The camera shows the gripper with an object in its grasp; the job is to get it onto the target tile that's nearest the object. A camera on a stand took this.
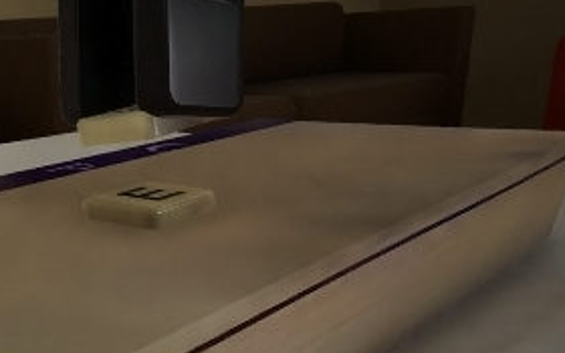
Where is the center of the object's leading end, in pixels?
(147, 133)
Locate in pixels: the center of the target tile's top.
(148, 193)
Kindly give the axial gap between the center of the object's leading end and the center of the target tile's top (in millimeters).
11.4
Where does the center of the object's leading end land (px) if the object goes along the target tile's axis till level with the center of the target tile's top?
(149, 193)
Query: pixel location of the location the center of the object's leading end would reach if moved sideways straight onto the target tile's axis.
(146, 133)
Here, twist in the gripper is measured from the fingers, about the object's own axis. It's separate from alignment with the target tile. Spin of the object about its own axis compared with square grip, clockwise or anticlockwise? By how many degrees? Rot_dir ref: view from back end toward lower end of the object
3 degrees anticlockwise
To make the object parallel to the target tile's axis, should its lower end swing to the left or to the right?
left
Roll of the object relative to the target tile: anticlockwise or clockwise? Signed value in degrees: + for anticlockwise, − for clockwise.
0
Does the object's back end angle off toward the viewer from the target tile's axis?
no
